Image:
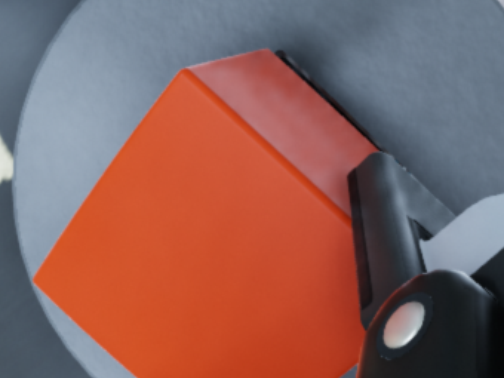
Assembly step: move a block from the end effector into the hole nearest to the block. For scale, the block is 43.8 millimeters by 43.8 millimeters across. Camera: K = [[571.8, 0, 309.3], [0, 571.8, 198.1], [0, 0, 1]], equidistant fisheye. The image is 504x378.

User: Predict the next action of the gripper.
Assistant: Swing the block's tail end 9.2° right and 12.1° up in the image, pivoting on its leading end. Move the block 0.7 mm right. Then slide it straight in.
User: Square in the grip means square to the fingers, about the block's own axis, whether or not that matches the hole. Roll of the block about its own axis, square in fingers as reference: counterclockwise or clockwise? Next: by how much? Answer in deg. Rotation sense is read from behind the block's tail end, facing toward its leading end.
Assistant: Counterclockwise, 1.3°
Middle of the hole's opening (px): (282, 195)
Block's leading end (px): (277, 197)
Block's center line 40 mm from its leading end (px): (215, 282)
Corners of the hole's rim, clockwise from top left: (279, 47), (429, 192), (286, 336), (139, 198)
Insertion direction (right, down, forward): [0.01, -0.10, 0.99]
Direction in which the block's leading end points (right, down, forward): [0.17, -0.31, 0.94]
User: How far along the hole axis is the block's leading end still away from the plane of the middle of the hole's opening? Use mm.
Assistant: Unclear from nearly end-on: probably 3 to 17 mm. A look from the side would settle it.
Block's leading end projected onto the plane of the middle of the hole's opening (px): (279, 194)
